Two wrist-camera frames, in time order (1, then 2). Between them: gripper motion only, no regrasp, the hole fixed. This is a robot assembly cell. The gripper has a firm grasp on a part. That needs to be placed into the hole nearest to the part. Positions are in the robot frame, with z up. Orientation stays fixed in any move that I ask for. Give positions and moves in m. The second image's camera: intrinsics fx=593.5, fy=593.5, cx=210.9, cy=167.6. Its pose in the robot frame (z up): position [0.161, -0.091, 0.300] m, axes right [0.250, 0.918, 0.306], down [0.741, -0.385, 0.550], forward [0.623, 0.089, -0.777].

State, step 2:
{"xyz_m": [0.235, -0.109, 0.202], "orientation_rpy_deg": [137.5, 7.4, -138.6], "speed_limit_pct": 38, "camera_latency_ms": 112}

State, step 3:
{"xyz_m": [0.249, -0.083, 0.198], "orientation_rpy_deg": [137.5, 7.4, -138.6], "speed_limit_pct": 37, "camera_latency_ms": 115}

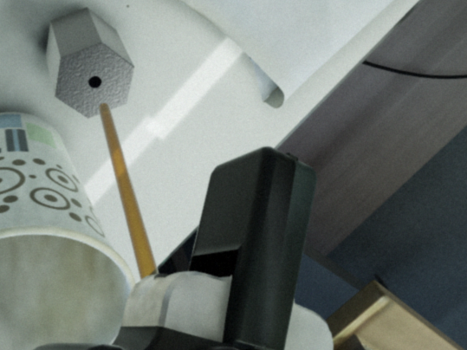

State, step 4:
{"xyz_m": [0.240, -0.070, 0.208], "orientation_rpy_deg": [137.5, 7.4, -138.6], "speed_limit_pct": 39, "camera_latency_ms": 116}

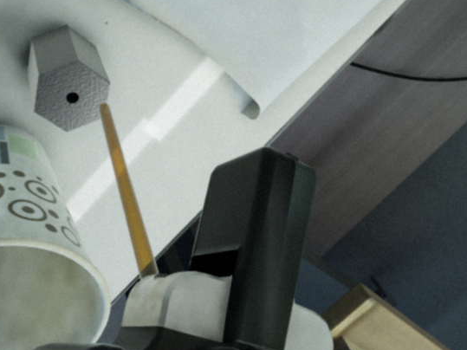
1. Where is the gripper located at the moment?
[0.240, -0.070, 0.208]
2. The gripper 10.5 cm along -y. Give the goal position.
[0.240, -0.175, 0.208]
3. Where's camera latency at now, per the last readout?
116 ms
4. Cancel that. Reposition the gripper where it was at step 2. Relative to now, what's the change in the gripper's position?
[-0.005, -0.039, -0.006]
